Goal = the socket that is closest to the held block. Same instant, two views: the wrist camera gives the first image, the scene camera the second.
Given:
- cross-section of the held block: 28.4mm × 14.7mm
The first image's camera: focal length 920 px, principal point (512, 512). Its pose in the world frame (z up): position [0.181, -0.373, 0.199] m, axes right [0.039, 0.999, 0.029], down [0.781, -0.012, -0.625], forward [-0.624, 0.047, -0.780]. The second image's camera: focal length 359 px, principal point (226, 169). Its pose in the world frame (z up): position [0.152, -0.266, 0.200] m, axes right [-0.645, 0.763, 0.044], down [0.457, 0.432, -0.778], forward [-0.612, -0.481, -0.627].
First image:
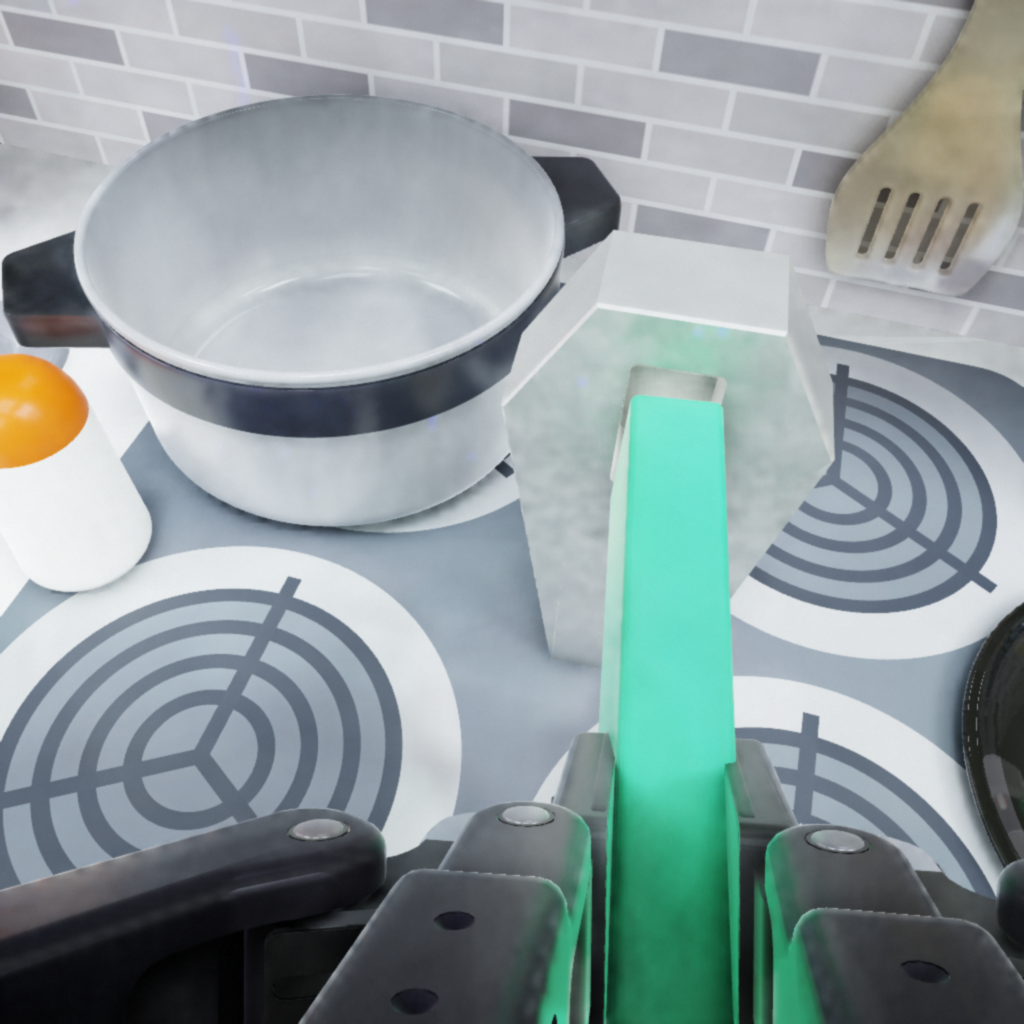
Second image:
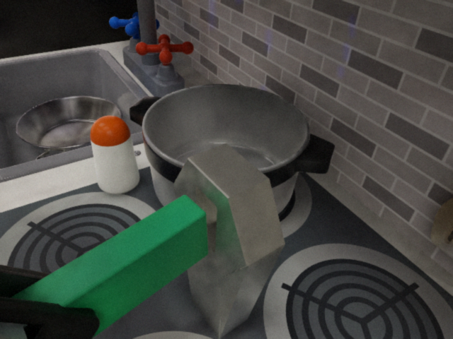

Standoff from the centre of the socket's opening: 4 mm
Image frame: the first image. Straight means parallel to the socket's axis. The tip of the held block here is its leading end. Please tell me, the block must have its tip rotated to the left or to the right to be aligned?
To the right.
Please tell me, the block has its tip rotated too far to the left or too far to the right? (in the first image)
Too far to the left.
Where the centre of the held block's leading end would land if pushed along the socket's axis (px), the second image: (205, 220)
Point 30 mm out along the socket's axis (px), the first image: (645, 573)
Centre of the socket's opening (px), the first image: (664, 434)
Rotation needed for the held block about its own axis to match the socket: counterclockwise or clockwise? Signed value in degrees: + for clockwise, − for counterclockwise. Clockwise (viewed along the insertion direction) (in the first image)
-1
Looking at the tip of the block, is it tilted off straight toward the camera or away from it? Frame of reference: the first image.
Toward
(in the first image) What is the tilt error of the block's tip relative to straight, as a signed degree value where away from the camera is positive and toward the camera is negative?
-4°
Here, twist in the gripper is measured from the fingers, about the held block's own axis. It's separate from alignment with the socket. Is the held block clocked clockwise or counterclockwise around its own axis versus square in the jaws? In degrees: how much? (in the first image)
9° clockwise
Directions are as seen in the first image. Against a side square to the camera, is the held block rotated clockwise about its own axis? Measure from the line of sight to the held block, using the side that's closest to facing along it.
Yes
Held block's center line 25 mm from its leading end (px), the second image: (148, 257)
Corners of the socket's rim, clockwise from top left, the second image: (195, 185), (217, 207), (215, 253), (196, 231)
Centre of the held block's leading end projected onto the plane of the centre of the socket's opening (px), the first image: (665, 434)
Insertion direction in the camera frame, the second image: [0.81, -0.34, 0.48]
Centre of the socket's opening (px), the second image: (205, 220)
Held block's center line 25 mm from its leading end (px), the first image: (661, 576)
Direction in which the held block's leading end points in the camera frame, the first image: [0.10, -0.81, 0.57]
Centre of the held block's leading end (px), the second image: (197, 224)
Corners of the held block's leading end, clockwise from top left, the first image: (631, 390), (724, 399), (690, 503), (609, 495)
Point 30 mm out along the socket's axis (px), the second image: (142, 251)
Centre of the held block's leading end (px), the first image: (663, 451)
